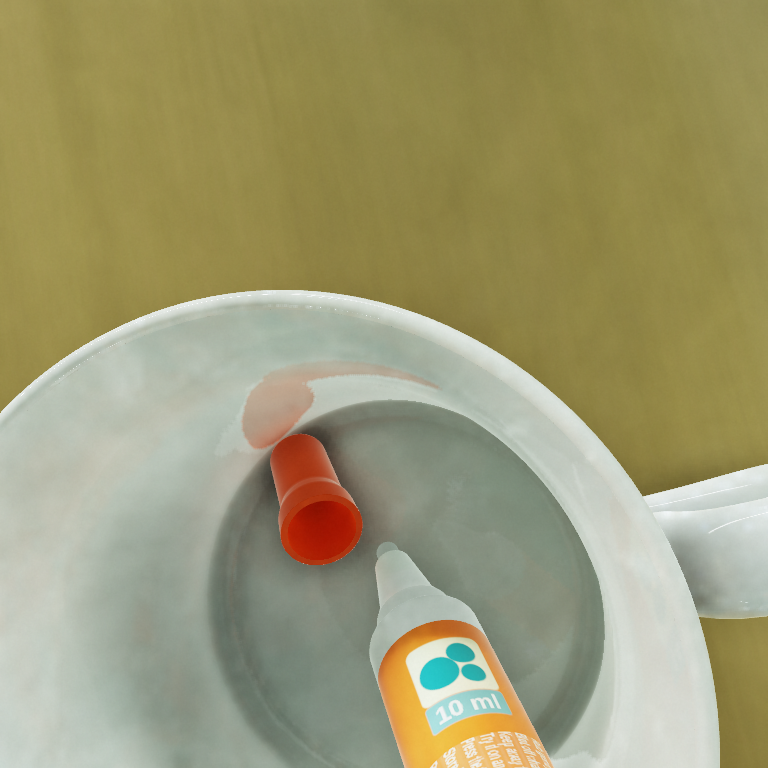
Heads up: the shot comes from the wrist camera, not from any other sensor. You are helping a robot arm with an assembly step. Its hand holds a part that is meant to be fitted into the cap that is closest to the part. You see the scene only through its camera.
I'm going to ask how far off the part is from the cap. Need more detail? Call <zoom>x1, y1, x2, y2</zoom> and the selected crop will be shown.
<zoom>190, 360, 500, 670</zoom>
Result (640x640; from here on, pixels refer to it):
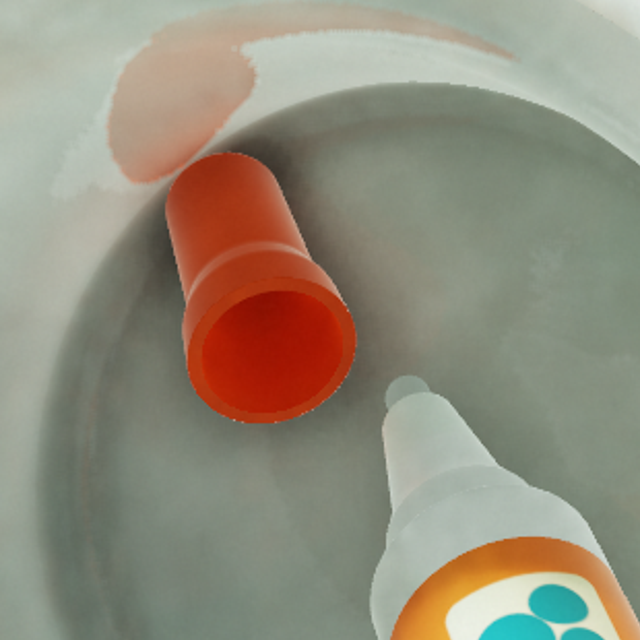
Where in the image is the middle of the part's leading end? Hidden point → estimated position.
[404, 389]
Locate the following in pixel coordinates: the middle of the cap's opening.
[273, 352]
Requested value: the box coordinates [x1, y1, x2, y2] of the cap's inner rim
[202, 290, 342, 412]
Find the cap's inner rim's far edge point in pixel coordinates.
[295, 406]
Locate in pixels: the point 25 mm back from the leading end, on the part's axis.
[486, 585]
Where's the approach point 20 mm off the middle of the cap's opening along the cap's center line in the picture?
[321, 494]
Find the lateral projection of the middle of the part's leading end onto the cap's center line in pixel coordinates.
[299, 431]
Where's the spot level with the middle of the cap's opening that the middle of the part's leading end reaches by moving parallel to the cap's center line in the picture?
[370, 314]
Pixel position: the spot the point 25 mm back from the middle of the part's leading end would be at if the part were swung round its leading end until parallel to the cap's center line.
[496, 594]
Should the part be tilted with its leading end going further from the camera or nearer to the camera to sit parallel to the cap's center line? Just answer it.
Nearer
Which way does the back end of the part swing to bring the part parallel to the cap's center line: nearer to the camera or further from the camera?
Further
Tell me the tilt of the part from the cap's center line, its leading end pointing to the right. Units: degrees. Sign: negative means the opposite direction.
+1
